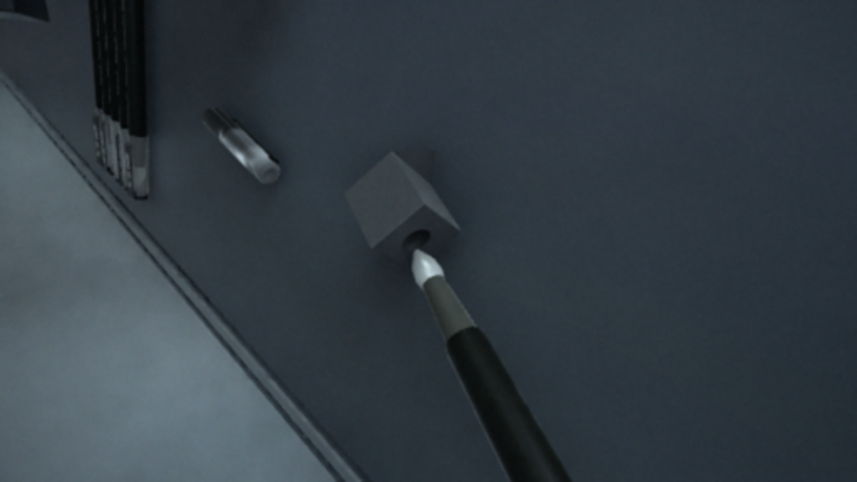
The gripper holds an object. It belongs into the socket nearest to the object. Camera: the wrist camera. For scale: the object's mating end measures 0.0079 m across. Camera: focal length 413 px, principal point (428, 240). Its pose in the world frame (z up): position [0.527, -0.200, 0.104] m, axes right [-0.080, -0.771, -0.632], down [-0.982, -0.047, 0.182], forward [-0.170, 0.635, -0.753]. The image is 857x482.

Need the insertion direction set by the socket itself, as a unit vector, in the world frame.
[0.67, 0.70, -0.25]
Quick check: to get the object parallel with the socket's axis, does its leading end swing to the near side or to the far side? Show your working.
If it were straight, the object would be seen about 59° from end-on
It's seen about 49° from end-on
Its back end leans 59 - 49 = 10° to the near side, so its leading end points to the far side
Answer: Near side
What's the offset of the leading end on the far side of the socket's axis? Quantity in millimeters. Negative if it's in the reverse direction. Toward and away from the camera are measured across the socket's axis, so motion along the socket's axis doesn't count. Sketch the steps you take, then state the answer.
Leading end at (416, 252), socket at (416, 240)
Gap along the axis ≈ 2.0 mm
Pushed straight in, it lands at (413, 246)
Its miss has a component of 4.4 px to the far side
Scale that way ≈ 1.81 px/mm
Offset = 4.4 / 1.81 = 2.4 mm
Answer: 2.4
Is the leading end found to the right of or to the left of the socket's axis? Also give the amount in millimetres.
1.6 mm left
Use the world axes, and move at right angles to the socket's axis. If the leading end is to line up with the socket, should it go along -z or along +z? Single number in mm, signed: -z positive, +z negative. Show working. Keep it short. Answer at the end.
Move right ≈ 1.6 mm, along [0.41, -0.63, -0.66]
Move to the far side ≈ -2.5 mm, along [-0.62, 0.34, -0.71]
z: 1.6 × -0.66 + -2.5 × -0.71 = 0.7 mm
Answer: -0.7
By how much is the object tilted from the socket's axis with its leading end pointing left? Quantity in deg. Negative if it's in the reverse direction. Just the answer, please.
-1
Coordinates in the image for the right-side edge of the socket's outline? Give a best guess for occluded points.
(430, 232)
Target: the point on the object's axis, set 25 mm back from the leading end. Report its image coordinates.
(451, 317)
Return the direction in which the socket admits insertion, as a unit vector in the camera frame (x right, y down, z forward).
[-0.44, -0.73, 0.52]
